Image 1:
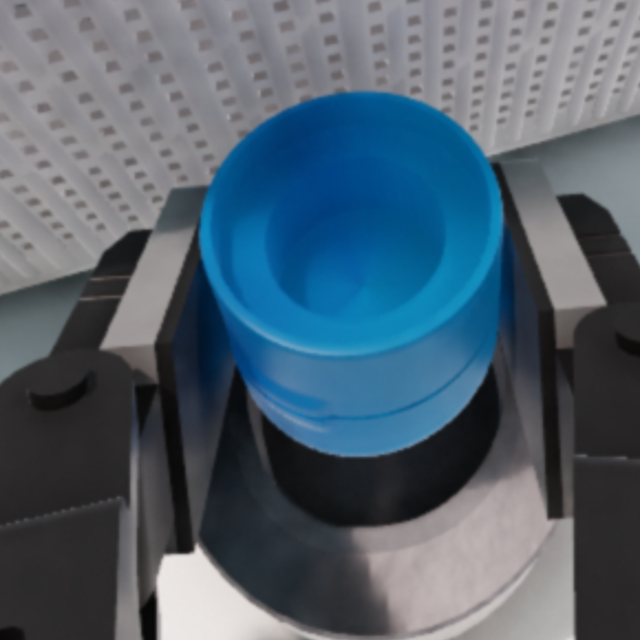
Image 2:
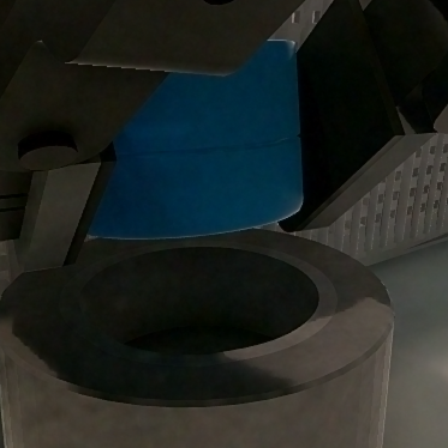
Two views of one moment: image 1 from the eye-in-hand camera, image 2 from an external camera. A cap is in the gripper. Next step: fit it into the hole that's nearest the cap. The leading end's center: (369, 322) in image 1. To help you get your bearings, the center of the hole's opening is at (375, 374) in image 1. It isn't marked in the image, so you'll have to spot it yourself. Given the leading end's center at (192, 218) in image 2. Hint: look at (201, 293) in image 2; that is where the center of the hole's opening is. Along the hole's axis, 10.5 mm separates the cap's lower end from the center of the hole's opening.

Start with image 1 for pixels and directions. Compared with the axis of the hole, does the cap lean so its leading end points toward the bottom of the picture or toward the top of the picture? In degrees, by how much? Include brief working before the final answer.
Leading end at (369, 322)
20 mm back along its center line: (355, 230)
If it were straight, that would be at (360, 266)
The difference has a component of 38.1 px toward the top of the picture
At about 8.86 px/mm, that's 38.1 / 8.86 = 4.3 mm
Its rear end leans asin(4.3 / 20) = 12° that way, so its leading end points toward the bottom of the picture
Answer: down, 12°
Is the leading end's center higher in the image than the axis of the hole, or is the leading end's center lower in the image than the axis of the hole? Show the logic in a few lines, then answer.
Leading end at (369, 322), hole at (375, 374)
Gap along the axis ≈ 10.5 mm
Pushed straight in, it lands at (372, 347)
Its miss has a component of 27.9 px toward the top of the picture
Scale that way ≈ 8.01 px/mm
Offset = 27.9 / 8.01 = 3.5 mm
Answer: higher
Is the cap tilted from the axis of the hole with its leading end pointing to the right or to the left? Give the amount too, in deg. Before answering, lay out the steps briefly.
Leading end at (369, 322)
20 mm back along its center line: (355, 230)
If it were straight, that would be at (360, 266)
The difference has a component of 5.9 px to the left
At about 8.89 px/mm, that's 5.9 / 8.89 = 0.7 mm
Its rear end leans asin(0.7 / 20) = 2° that way, so its leading end points to the right
Answer: right, 2°
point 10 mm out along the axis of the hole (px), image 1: (371, 353)
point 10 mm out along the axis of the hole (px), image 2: (201, 229)
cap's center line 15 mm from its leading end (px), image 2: (182, 115)
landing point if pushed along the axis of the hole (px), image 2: (192, 283)
